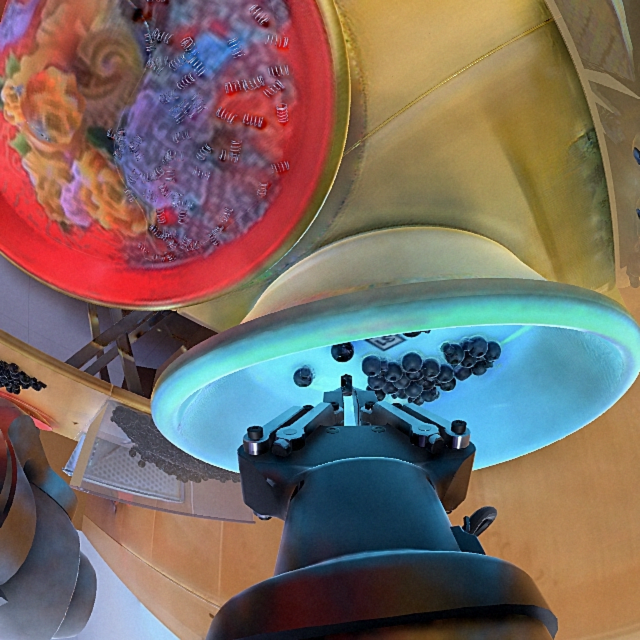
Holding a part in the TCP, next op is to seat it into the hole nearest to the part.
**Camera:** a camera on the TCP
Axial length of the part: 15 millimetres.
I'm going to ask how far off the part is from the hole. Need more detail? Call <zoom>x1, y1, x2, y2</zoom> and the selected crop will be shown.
<zoom>290, 310, 390, 410</zoom>
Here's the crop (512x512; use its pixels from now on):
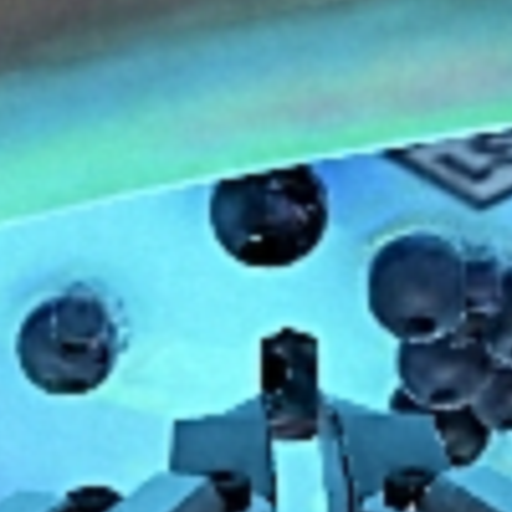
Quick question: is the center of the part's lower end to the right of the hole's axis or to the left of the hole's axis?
right
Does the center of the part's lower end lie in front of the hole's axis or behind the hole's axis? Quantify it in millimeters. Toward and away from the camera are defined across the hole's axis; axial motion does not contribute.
in front, 2 mm
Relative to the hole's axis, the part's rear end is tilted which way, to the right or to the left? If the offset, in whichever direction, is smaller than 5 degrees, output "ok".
ok
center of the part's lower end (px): (288, 330)
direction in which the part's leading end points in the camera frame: [0.01, -0.81, 0.59]
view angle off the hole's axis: 60 degrees
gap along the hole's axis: 15 mm
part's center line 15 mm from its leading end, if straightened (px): (292, 427)
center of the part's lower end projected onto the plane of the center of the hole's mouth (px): (284, 241)
